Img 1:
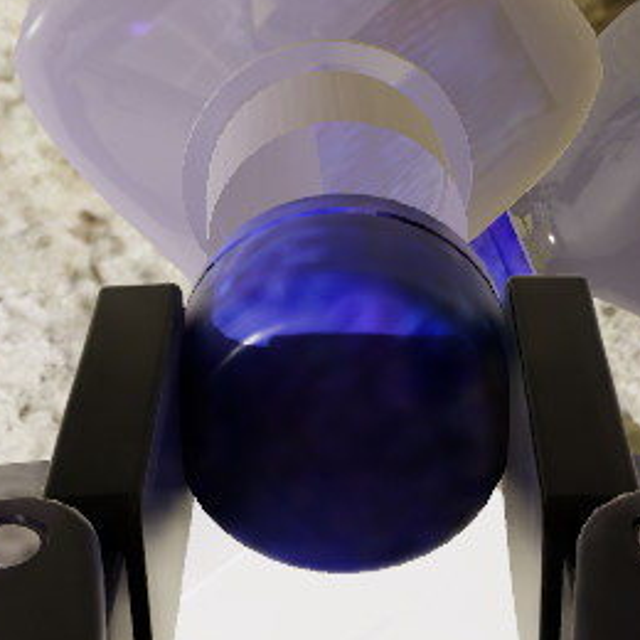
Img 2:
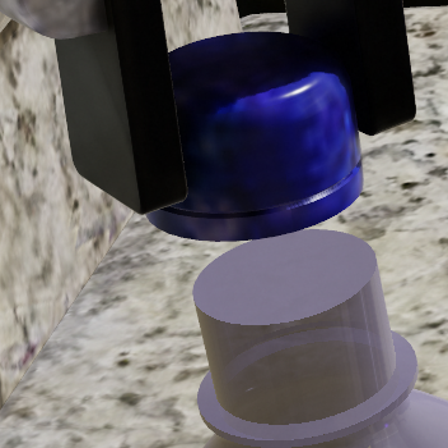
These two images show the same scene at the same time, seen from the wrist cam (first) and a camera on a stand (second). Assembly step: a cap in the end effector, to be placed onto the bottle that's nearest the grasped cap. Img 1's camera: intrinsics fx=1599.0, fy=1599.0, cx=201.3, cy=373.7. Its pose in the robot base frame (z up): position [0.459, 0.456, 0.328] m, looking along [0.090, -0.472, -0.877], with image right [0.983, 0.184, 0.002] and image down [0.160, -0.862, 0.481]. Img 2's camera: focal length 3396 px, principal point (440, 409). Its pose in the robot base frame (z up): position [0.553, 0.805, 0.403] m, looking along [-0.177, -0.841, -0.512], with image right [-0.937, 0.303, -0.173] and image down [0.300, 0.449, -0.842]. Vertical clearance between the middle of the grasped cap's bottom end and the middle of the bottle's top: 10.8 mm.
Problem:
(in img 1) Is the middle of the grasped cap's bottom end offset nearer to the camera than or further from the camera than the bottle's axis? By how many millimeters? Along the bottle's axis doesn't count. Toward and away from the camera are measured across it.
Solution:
Further, 4.9 mm
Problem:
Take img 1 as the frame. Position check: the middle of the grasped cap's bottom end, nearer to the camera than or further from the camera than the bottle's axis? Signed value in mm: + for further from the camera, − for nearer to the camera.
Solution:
+4.9
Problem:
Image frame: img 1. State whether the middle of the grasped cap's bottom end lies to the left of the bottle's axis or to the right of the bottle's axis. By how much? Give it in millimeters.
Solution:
Left, 1.1 mm
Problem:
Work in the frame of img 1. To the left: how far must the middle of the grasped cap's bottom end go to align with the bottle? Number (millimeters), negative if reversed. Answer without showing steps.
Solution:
-1.1
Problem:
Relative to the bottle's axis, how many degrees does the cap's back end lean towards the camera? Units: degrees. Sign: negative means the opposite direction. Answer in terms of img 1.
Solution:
-1
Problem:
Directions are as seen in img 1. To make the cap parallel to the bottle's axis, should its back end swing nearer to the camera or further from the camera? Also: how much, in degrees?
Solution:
Nearer, 1 deg
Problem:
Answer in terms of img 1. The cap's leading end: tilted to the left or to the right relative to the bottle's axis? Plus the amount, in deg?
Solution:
Right, 5 deg
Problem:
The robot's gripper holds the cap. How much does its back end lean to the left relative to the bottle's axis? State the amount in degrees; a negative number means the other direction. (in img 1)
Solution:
+5
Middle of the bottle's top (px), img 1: (337, 245)
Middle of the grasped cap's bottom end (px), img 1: (342, 340)
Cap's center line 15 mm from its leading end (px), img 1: (340, 423)
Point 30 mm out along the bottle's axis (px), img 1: (365, 393)
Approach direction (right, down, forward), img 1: [0.00, -0.48, 0.88]
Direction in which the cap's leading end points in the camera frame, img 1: [0.09, -0.50, 0.86]
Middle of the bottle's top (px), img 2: (284, 275)
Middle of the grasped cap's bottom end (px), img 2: (254, 194)
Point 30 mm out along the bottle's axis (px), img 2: (240, 81)
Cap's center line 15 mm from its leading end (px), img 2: (239, 93)
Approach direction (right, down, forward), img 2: [0.17, 0.84, 0.51]
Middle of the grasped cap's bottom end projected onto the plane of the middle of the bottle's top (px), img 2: (269, 262)
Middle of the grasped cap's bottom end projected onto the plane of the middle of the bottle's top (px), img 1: (334, 290)
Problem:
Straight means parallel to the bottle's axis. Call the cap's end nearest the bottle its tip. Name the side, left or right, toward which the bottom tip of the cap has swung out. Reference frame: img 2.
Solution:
left
